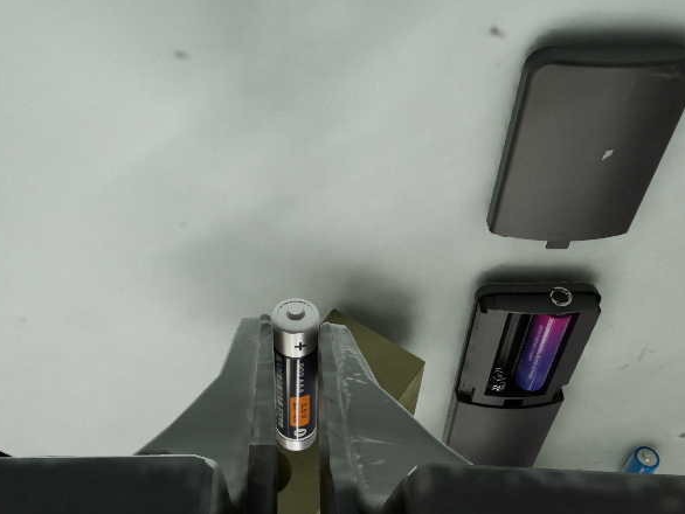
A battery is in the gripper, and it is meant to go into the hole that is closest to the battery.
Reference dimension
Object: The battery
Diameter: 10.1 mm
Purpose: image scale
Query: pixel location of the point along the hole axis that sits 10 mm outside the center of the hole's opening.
x=266, y=455
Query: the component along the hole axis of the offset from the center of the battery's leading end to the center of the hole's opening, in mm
20.9
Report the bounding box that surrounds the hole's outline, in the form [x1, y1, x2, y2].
[245, 449, 291, 494]
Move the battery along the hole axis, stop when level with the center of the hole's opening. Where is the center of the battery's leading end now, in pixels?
x=297, y=470
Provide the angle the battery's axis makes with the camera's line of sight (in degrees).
34.8
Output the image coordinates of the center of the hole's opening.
x=268, y=471
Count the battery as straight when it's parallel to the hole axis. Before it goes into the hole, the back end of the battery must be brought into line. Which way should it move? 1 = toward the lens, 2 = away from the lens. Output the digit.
1
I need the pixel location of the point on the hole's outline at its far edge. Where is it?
x=267, y=449
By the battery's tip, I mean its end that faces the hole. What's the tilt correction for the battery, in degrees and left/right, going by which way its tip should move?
1.7° right
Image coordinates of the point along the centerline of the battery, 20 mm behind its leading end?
x=295, y=382
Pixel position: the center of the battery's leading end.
x=296, y=434
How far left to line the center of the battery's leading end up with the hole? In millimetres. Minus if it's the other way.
+7.9
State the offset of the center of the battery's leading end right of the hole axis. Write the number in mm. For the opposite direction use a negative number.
+7.9
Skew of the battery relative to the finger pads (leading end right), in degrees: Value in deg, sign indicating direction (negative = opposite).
+0.1
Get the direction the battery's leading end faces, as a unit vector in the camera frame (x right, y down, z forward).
[0.00, 0.79, 0.61]
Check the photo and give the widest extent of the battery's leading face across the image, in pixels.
40
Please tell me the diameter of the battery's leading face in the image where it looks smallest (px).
34
